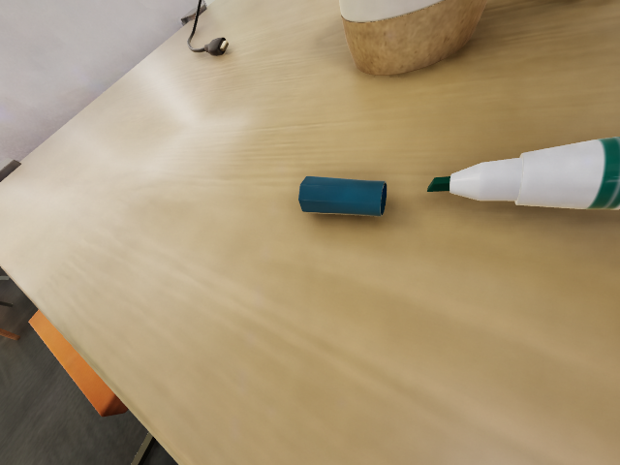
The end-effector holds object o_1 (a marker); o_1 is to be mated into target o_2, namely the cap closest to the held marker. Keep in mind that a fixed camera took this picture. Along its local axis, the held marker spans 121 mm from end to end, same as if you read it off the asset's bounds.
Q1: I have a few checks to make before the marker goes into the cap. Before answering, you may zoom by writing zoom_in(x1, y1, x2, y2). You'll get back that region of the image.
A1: zoom_in(320, 80, 510, 270)
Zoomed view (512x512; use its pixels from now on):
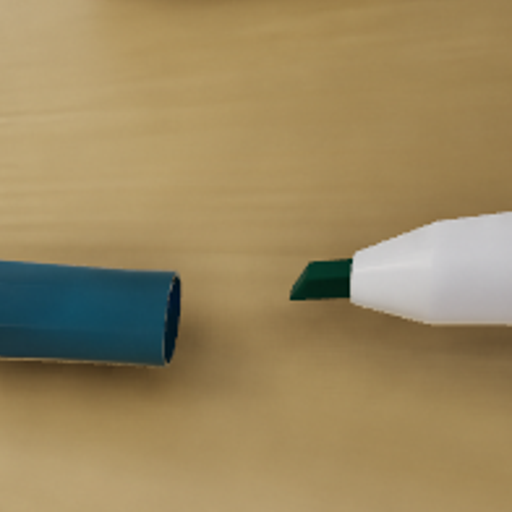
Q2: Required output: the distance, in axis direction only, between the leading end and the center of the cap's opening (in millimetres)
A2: 15
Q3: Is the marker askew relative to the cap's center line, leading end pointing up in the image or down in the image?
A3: down
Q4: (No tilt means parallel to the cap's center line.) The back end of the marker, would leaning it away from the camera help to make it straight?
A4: Yes
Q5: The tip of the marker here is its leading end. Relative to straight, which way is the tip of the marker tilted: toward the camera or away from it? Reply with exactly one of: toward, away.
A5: away
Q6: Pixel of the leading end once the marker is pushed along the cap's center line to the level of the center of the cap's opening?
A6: (177, 283)
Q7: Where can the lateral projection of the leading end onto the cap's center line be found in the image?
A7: (283, 326)
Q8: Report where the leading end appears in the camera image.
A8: (289, 286)
